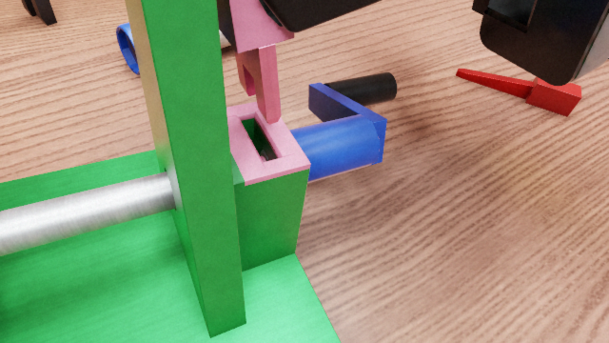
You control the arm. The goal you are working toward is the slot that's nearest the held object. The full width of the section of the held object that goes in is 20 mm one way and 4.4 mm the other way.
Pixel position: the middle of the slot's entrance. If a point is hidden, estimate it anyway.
(258, 135)
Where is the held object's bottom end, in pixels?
(260, 105)
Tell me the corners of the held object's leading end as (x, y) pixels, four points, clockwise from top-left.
(242, 89), (253, 85), (281, 122), (268, 127)
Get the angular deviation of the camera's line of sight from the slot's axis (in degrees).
48 degrees
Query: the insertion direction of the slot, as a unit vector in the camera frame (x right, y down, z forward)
[-0.11, 0.68, 0.72]
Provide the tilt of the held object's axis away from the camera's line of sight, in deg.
53 degrees
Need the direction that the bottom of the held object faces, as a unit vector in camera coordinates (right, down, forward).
[0.02, 0.68, 0.73]
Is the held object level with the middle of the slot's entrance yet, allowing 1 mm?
no
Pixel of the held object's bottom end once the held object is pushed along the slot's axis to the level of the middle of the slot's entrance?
(259, 134)
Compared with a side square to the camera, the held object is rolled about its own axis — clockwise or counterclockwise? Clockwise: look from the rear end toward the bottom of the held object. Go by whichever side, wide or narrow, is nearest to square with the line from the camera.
counterclockwise
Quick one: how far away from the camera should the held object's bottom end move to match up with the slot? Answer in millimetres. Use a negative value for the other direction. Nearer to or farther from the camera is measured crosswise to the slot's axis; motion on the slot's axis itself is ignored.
-0.5
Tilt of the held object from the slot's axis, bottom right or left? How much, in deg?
right, 8 degrees
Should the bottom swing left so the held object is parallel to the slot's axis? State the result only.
yes
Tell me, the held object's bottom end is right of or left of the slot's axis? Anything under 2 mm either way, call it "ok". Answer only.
ok
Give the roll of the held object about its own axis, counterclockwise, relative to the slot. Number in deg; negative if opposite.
2
